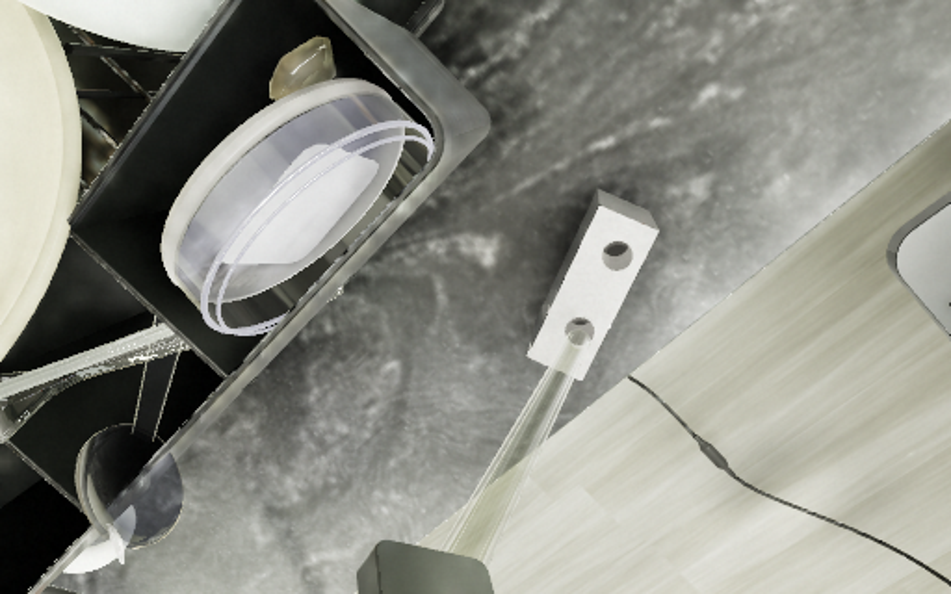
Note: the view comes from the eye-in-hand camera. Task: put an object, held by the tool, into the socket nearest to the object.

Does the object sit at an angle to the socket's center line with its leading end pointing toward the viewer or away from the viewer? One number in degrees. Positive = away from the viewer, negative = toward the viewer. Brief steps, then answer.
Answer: Leading end at (578, 340)
50 mm back along its center line: (557, 379)
If it were straight, that would be at (576, 391)
The difference has a component of 9.6 px toward the viewer
At about 2.7 px/mm, that's 9.6 / 2.7 = 3.6 mm
Its tail end leans asin(3.6 / 50) = 4° that way, so its leading end points away from the viewer
Answer: 4
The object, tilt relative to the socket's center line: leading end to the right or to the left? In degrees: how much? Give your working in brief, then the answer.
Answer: Leading end at (578, 340)
50 mm back along its center line: (557, 379)
If it were straight, that would be at (576, 391)
The difference has a component of 19.1 px to the left
At about 2.96 px/mm, that's 19.1 / 2.96 = 6.5 mm
Its tail end leans asin(6.5 / 50) = 7° that way, so its leading end points to the right
Answer: right, 7°
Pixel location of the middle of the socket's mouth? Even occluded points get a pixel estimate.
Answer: (579, 331)
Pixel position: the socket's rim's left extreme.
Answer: (564, 330)
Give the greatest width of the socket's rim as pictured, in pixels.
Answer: 30 px
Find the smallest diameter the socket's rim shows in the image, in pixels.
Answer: 28 px
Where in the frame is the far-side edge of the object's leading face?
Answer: (578, 351)
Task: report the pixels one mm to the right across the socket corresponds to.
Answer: 2.4
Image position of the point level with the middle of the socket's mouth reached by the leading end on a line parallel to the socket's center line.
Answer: (578, 335)
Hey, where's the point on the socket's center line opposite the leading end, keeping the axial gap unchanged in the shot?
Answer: (579, 335)
